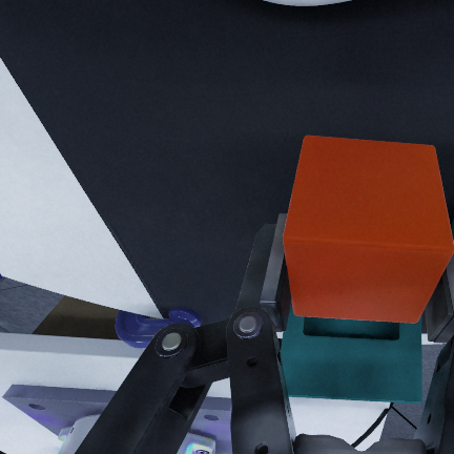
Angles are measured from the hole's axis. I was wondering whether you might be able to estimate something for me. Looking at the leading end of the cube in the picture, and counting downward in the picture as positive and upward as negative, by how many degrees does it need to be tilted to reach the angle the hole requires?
-21°
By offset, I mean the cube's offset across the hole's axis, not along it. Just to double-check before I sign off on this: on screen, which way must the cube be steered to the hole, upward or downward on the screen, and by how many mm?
Downward, 3.1 mm
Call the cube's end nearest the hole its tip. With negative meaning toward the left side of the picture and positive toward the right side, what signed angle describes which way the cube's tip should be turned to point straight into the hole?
+2°
